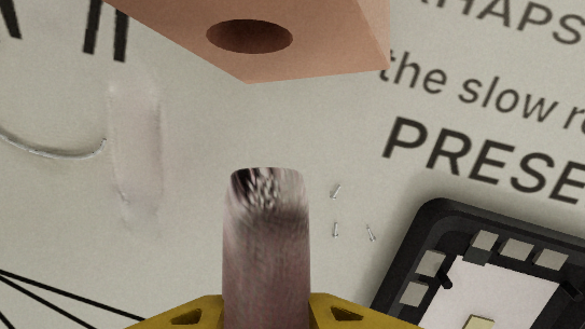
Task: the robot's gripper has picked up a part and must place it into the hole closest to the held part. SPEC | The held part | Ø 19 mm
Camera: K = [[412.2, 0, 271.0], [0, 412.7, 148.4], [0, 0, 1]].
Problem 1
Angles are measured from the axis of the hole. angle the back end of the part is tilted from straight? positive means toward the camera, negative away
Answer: +3°

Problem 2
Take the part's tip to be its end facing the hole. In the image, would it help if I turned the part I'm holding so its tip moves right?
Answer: Yes

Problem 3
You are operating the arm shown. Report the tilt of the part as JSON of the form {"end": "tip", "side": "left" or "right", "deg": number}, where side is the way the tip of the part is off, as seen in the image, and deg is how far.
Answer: {"end": "tip", "side": "left", "deg": 2}

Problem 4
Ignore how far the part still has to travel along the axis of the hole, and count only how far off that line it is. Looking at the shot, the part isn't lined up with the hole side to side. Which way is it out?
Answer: Right
